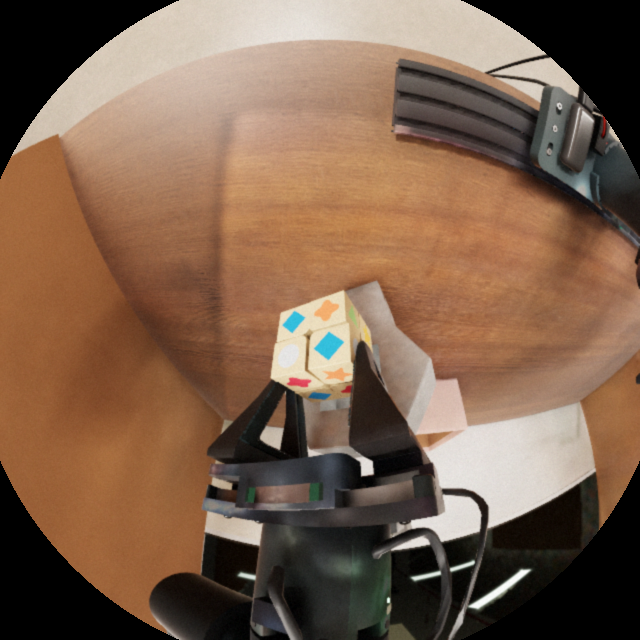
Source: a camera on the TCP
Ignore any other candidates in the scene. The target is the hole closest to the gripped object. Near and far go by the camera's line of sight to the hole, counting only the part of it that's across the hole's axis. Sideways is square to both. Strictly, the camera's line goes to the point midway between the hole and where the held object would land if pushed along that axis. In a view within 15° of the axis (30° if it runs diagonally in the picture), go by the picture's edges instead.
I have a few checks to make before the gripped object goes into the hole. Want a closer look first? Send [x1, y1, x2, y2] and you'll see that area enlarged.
[270, 310, 410, 450]
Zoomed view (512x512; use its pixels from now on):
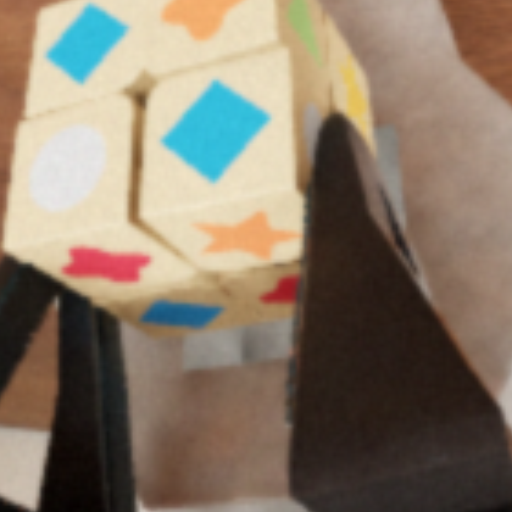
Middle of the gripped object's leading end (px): [263, 208]
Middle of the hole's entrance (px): [292, 245]
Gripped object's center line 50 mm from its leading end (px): [138, 84]
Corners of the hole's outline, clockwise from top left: [194, 172], [395, 121], [414, 335], [181, 371]
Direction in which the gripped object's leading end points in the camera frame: [0.47, 0.54, 0.70]
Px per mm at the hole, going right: 4.5
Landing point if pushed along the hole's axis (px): [300, 250]
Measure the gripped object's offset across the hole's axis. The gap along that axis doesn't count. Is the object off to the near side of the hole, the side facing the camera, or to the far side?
near
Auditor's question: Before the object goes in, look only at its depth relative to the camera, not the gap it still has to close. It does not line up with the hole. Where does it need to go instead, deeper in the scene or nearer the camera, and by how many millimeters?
Deeper in the scene, 2.4 mm
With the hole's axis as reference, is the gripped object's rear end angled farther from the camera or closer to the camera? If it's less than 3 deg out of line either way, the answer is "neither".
Closer
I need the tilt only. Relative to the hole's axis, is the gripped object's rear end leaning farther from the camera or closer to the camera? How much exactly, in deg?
Closer, 4 deg
